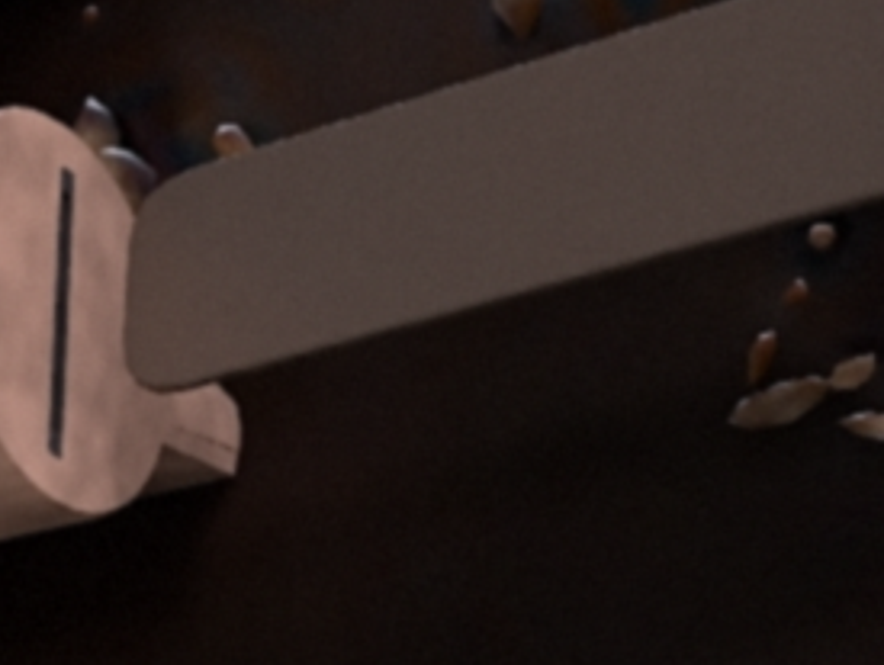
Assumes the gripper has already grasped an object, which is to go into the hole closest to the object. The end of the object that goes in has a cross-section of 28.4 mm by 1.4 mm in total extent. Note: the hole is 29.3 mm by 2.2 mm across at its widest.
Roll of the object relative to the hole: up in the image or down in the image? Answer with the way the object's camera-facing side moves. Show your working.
Across its leading end, its midline runs from [122, 382] to [132, 211]
Matched to the hole, that would run from [128, 387] to [126, 206]
So it's rolled about 6° up in the image
Final answer: up
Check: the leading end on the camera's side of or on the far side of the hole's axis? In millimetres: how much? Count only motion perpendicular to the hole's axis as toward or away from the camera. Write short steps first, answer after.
Leading end at [127, 296], hole at [61, 311]
Gap along the axis ≈ 8.9 mm
Pushed straight in, it lands at [58, 313]
Its miss has a component of 3.1 px towards the camera
Scale that way ≈ 4.61 px/mm
Offset = 3.1 / 4.61 = 0.7 mm
Final answer: 0.7 mm to the camera's side
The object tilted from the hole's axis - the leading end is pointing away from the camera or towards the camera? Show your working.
If it were straight, the object would be seen about 60° from end-on
It's seen about 63° from end-on
Its tail end leans 63 - 60 = 3° away from the camera, so its leading end points towards the camera
Final answer: towards
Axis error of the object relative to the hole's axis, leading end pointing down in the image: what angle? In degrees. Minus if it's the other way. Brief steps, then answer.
Leading end at [127, 296]
50 mm back along its center line: [539, 174]
If it were straight, that would be at [535, 193]
The difference has a component of 16.8 px up in the image
At about 9.66 px/mm, that's 16.8 / 9.66 = 1.7 mm
Its tail end leans asin(1.7 / 50) = 2° that way, so its leading end points down in the image
Final answer: 2
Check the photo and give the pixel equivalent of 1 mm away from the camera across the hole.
4.6
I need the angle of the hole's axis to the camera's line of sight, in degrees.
60
